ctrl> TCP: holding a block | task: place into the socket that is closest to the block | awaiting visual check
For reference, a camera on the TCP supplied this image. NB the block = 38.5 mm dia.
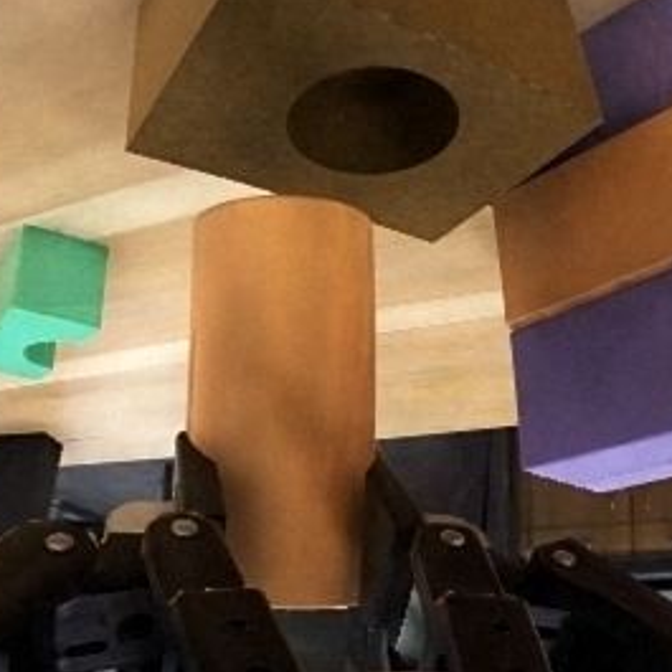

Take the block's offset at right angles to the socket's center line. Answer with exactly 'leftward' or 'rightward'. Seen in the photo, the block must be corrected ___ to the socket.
rightward
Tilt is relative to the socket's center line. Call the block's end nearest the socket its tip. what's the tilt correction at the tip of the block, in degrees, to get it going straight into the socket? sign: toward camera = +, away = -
-12°
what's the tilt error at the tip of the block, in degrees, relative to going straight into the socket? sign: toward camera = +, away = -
+12°
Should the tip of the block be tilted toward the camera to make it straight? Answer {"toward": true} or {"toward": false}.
{"toward": false}
